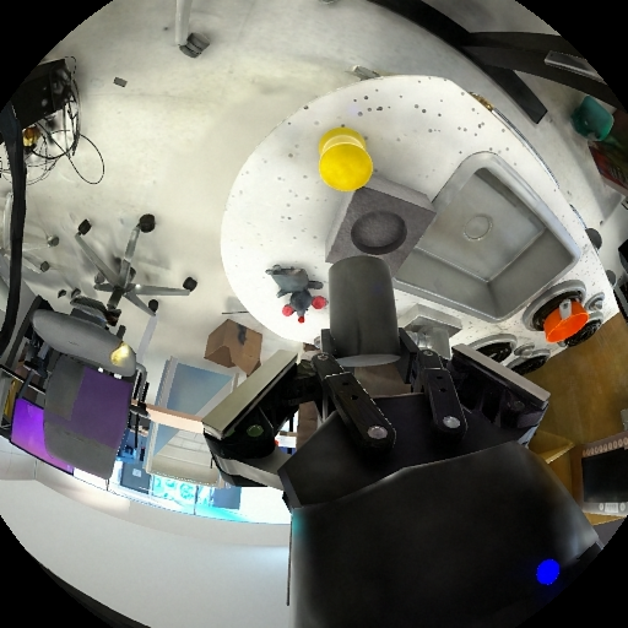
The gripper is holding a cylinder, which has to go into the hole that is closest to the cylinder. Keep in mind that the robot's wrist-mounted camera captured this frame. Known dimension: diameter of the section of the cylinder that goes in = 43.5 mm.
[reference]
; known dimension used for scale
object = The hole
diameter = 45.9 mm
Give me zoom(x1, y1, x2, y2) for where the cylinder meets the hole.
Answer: zoom(250, 150, 500, 400)
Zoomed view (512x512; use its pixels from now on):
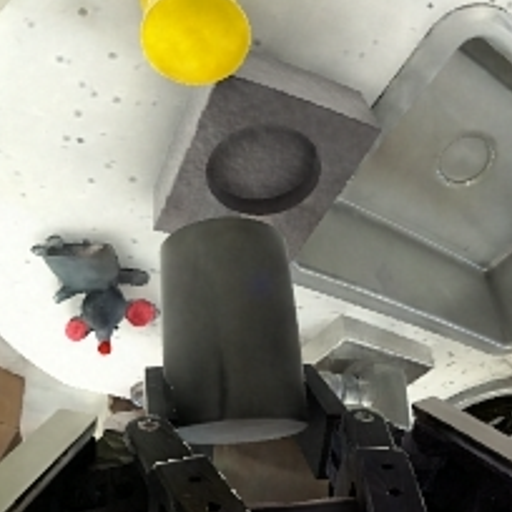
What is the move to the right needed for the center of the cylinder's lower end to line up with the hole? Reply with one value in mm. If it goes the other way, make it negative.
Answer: 19.4
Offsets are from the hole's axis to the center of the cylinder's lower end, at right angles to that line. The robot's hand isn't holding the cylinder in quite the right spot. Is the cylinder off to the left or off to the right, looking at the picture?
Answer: It's off to the left.
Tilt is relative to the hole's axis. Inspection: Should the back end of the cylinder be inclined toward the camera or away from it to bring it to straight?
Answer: The back end should be inclined 14.5° toward the camera.
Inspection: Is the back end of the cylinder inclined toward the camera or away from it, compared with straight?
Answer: The back end is inclined 14.5° away from the camera.
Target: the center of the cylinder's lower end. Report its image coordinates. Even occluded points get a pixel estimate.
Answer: (222, 250)
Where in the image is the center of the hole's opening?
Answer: (264, 172)
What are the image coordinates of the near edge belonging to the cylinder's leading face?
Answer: (213, 216)
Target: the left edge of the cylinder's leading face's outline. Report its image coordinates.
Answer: (160, 258)
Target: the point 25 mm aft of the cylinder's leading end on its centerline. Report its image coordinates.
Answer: (229, 319)
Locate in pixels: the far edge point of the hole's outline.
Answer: (269, 215)
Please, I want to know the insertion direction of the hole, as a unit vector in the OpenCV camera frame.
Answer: [0.04, -0.82, 0.56]
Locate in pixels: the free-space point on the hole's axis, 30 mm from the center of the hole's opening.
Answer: (275, 225)
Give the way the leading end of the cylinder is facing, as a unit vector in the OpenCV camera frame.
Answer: [-0.01, -0.94, 0.35]
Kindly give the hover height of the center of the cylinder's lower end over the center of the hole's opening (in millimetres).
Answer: 39.8 mm
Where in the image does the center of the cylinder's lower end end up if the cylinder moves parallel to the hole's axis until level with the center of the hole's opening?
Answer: (214, 177)
